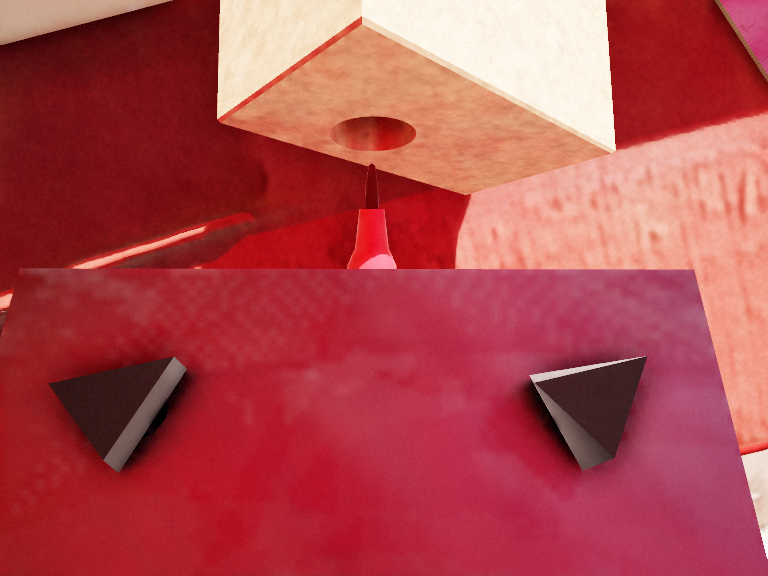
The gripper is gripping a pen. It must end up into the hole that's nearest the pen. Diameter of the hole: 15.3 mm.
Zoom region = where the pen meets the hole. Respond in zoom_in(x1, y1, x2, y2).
zoom_in(210, 60, 460, 310)
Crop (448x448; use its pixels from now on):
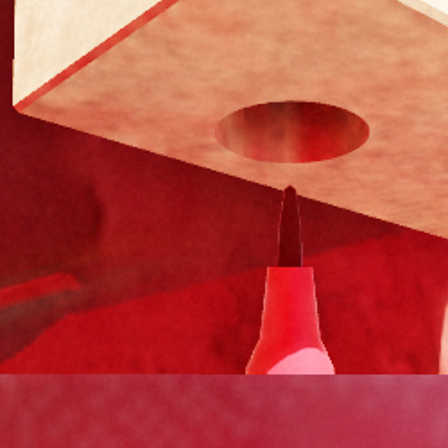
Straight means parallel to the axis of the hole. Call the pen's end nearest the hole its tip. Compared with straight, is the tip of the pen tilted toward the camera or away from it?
The tip is tilted 15° toward the camera.
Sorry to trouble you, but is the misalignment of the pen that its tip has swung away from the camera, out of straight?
No
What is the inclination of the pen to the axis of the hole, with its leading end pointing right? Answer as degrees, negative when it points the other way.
1
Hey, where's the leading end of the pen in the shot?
(290,184)
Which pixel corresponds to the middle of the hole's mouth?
(292,134)
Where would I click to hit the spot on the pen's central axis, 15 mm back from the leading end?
(290,337)
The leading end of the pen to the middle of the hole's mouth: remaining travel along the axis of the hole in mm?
5.1 mm
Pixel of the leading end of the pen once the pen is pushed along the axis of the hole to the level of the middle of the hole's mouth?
(289,134)
